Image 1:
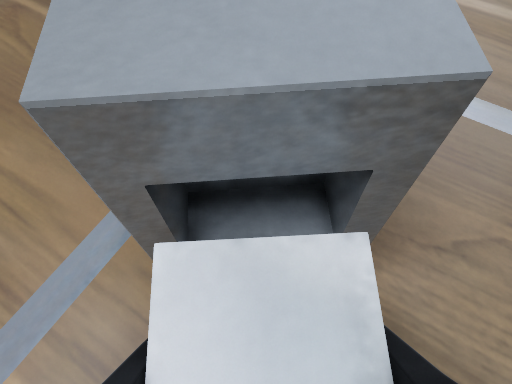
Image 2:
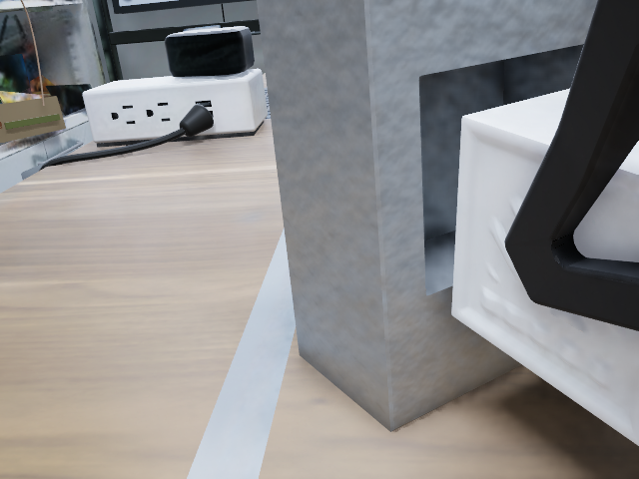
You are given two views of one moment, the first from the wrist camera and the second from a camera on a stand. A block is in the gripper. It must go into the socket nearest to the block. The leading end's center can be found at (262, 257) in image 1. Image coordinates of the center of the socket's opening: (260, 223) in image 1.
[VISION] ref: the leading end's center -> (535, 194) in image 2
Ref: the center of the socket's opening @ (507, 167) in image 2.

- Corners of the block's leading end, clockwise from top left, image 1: (153, 240), (368, 229), (334, 268), (193, 276)
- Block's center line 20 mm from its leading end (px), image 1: (265, 326)
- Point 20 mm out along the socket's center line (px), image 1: (265, 287)
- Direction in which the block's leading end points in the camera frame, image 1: [-0.05, -0.92, 0.38]
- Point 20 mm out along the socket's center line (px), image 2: (572, 183)
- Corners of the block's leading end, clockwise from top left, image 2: (459, 114), (622, 73), (592, 253), (449, 314)
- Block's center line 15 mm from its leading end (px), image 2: (585, 215)
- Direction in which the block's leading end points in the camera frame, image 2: [-0.51, -0.38, 0.77]
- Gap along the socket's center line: 10 mm
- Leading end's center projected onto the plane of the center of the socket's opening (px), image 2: (506, 186)
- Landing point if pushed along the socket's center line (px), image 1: (260, 229)
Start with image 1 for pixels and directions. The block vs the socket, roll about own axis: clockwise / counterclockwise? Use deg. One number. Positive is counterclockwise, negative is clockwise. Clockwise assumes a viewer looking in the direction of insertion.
1
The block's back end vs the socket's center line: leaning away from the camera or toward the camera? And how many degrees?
6° away
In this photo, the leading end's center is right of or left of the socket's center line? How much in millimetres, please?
0 mm
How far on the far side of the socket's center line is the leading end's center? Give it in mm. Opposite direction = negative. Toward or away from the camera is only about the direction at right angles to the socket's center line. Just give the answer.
5
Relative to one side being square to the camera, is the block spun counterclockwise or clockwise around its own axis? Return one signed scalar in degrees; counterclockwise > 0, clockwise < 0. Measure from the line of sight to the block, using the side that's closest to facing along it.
0
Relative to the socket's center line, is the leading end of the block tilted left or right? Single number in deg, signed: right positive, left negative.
1
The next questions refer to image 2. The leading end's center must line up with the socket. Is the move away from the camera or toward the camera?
Toward
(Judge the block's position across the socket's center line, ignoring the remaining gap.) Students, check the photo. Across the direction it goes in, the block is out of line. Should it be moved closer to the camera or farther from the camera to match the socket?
Closer
